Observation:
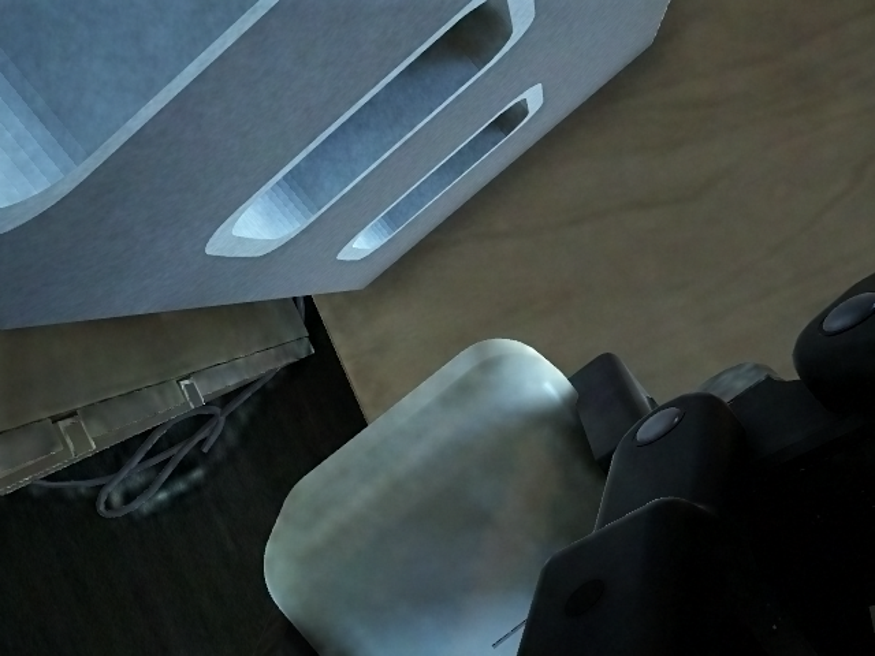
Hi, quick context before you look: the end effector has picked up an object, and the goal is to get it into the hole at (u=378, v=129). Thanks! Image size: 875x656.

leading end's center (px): (380,427)
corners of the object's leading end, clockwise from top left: (279,492), (486,327), (505,347), (254,546)
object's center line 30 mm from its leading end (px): (519,596)
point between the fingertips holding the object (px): (489,521)
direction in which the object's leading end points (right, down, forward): [-0.62, -0.78, -0.10]
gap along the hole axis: 31.9 mm
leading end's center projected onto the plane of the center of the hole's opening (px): (229,241)
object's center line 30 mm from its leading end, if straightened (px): (525,604)
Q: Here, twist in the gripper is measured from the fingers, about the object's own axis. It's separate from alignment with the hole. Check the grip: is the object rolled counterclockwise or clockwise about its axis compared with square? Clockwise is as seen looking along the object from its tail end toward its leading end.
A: clockwise
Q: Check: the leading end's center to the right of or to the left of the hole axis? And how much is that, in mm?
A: left, 25.3 mm
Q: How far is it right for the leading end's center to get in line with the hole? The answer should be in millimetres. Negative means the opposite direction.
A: 25.3
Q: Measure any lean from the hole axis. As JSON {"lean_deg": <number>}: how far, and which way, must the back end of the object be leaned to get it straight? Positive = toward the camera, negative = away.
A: {"lean_deg": 8}
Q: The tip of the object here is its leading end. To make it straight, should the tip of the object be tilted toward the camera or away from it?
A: The tip should be tilted 8° away from the camera.
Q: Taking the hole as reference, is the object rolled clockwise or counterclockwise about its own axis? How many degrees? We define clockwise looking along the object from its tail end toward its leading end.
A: clockwise, 6°
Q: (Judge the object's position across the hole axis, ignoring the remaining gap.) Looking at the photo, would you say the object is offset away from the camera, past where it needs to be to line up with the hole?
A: No
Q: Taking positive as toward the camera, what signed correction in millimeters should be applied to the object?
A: -4.1 mm
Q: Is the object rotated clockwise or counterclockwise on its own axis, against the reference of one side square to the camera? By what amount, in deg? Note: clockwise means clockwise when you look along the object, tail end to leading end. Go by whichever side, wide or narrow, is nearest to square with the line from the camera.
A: counterclockwise, 8°
